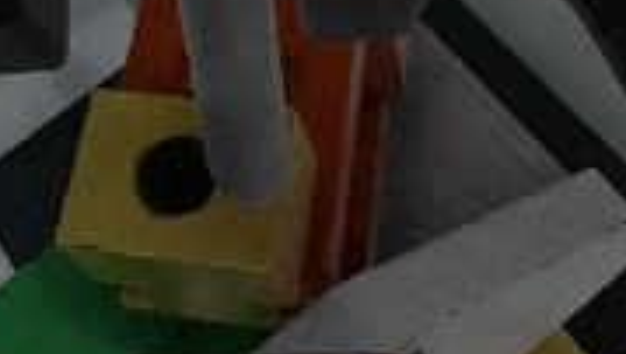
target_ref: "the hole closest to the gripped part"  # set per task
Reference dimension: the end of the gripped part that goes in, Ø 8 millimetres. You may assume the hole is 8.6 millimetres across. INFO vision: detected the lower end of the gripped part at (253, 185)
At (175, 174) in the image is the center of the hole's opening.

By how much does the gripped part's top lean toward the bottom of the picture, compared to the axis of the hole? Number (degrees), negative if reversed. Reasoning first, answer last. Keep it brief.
Bottom at (253, 185)
20 mm back along its center line: (235, 66)
If it were straight, that would be at (208, 105)
The difference has a component of 38.9 px toward the top of the picture
At about 10.39 px/mm, that's 38.9 / 10.39 = 3.7 mm
Its top leans asin(3.7 / 20) = 11° that way, so its bottom points toward the bottom of the picture
Answer: -11
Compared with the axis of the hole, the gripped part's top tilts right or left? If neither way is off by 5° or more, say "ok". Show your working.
Bottom at (253, 185)
20 mm back along its center line: (235, 66)
If it were straight, that would be at (208, 105)
The difference has a component of 25.8 px right
At about 10.98 px/mm, that's 25.8 / 10.98 = 2.3 mm
Its top leans asin(2.3 / 20) = 7° that way, so its bottom points left
Answer: Right
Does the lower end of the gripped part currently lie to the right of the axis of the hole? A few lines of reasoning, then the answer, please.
Bottom at (253, 185), hole at (175, 174)
Gap along the axis ≈ 6.6 mm
Pushed straight in, it lands at (265, 207)
Its miss has a component of 90.3 px right
Scale that way ≈ 9.12 px/mm
Offset = 90.3 / 9.12 = 9.9 mm
Answer: Yes
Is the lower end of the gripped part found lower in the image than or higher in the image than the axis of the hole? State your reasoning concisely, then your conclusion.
Bottom at (253, 185), hole at (175, 174)
Gap along the axis ≈ 6.6 mm
Pushed straight in, it lands at (265, 207)
Its miss has a component of 39.8 px toward the bottom of the picture
Scale that way ≈ 9.11 px/mm
Offset = 39.8 / 9.11 = 4.4 mm
Answer: Lower
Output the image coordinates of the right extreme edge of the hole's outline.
(215, 171)
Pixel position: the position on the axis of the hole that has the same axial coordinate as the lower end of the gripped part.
(160, 152)
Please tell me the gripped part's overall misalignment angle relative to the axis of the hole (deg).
13
